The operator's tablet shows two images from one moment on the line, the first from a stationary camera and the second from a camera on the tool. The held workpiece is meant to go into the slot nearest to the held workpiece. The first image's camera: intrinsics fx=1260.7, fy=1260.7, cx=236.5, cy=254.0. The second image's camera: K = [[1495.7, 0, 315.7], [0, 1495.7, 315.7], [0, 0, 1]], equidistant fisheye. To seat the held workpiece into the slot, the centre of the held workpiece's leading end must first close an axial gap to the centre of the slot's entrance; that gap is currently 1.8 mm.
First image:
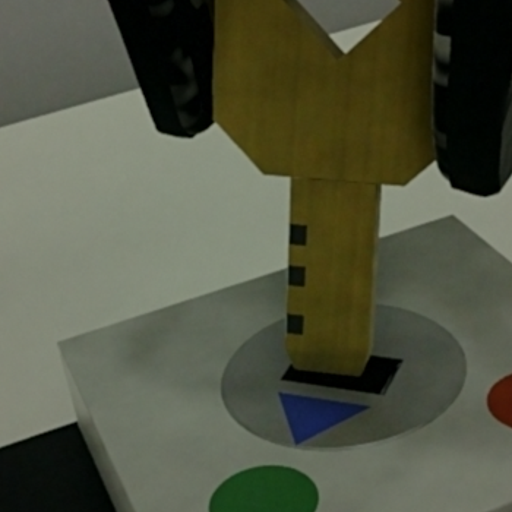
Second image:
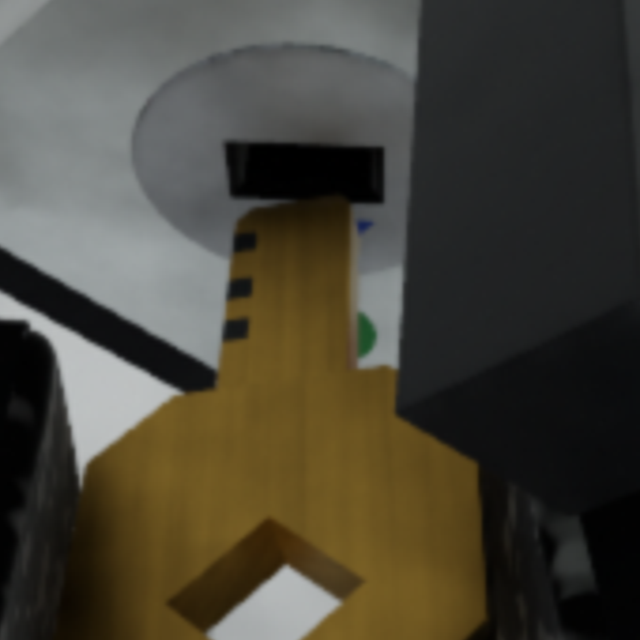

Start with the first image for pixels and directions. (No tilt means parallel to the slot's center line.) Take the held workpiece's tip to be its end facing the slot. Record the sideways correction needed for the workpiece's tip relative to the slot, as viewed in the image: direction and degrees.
Right, 9°
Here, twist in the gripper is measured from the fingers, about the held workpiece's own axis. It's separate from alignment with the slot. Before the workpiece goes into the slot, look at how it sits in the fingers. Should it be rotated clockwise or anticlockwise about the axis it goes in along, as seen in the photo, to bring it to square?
It should be rotated clockwise.
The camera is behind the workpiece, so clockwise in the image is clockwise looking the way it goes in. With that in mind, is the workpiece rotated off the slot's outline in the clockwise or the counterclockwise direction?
It's rotated off in the counterclockwise direction.
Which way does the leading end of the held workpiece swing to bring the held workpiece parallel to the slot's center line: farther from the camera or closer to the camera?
Farther
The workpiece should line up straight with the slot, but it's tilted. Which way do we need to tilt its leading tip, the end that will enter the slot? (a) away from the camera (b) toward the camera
a
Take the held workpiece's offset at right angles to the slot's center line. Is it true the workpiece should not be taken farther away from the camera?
No
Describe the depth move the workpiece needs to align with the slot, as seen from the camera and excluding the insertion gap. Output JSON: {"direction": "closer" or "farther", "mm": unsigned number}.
{"direction": "farther", "mm": 2}
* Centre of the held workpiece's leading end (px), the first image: (328,370)
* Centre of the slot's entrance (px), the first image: (341,369)
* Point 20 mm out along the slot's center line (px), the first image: (322,227)
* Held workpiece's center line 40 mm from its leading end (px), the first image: (342,34)
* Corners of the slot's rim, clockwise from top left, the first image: (305,349), (397,362), (380,391), (287,377)
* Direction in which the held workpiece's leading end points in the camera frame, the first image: [-0.02, 0.95, 0.32]
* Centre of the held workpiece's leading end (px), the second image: (298,209)
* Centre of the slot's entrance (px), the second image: (305,172)
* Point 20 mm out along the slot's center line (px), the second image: (281,369)
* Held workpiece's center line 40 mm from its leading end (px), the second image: (276,569)
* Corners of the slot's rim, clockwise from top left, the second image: (232,146), (376,152), (376,199), (237,193)
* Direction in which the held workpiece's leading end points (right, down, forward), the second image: [0.03, -0.64, 0.76]
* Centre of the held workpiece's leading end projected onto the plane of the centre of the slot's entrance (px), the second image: (300,193)
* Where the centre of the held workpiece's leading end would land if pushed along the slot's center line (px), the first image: (329,382)
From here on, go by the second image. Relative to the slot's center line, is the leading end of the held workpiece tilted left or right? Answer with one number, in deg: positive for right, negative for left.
-2
